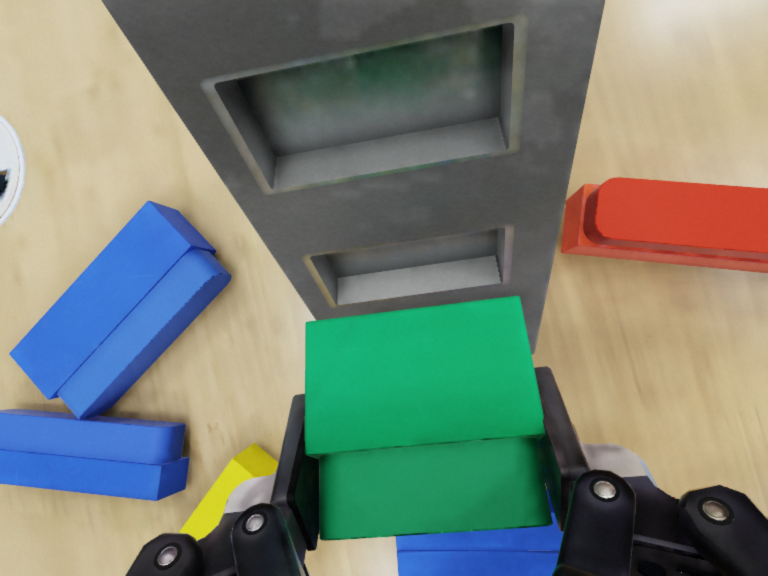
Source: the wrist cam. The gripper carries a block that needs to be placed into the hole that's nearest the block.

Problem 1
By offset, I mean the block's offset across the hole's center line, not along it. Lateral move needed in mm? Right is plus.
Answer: 0.6 mm
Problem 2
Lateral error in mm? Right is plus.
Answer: -0.6 mm
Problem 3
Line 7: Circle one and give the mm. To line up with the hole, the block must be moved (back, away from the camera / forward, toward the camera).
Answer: Back, away from the camera, 12.3 mm
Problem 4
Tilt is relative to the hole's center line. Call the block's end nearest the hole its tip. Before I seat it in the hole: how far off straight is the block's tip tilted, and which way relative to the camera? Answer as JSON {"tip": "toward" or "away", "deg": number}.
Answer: {"tip": "toward", "deg": 6.4}
